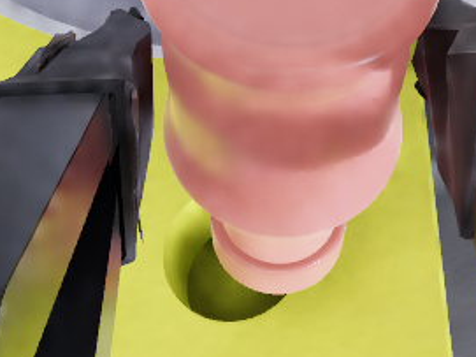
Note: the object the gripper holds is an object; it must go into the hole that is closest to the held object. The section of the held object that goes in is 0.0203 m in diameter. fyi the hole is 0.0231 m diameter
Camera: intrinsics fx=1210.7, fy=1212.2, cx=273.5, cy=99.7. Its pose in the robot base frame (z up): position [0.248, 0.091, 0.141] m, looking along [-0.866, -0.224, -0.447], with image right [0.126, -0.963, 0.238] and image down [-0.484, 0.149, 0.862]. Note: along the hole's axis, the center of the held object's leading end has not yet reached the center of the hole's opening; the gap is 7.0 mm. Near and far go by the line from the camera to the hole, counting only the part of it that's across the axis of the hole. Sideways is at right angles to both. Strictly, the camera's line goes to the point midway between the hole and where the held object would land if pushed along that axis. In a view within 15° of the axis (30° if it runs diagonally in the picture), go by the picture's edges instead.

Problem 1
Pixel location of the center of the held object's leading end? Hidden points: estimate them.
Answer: x=277, y=235
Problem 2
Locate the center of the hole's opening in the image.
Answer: x=232, y=251
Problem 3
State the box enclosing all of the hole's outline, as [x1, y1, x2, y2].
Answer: [162, 184, 303, 321]
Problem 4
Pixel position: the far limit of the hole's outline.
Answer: x=202, y=193
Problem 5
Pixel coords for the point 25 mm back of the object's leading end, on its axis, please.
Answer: x=280, y=162
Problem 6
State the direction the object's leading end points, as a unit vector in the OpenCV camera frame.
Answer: [-0.01, 0.50, 0.87]
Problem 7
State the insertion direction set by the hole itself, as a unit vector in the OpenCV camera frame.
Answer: [0.15, 0.42, 0.89]
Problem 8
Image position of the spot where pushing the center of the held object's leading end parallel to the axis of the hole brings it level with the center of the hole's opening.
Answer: x=284, y=249
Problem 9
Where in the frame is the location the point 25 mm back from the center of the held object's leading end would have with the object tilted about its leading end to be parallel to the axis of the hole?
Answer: x=250, y=176
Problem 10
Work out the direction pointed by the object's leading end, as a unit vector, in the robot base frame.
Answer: [-0.99, -0.11, 0.04]
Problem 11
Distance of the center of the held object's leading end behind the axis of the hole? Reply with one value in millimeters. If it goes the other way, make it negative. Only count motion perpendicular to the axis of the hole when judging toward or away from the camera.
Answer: -4
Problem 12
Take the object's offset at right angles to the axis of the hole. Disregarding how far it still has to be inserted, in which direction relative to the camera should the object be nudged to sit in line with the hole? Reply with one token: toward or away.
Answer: away
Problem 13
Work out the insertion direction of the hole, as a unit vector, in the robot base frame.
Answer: [-0.96, -0.28, 0.00]
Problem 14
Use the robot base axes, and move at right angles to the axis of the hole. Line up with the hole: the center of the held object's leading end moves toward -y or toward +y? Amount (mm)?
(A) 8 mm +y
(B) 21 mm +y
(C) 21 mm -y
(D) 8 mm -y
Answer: A
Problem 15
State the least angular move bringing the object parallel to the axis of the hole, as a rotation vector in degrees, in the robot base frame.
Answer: [1, -2, 10]
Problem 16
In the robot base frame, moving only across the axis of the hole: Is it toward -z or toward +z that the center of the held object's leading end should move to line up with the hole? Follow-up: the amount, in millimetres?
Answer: 2 mm -z
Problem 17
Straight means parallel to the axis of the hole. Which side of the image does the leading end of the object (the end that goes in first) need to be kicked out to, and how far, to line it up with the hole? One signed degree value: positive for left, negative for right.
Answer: -11°
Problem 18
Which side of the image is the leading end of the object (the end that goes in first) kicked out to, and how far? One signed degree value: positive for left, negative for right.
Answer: 11°
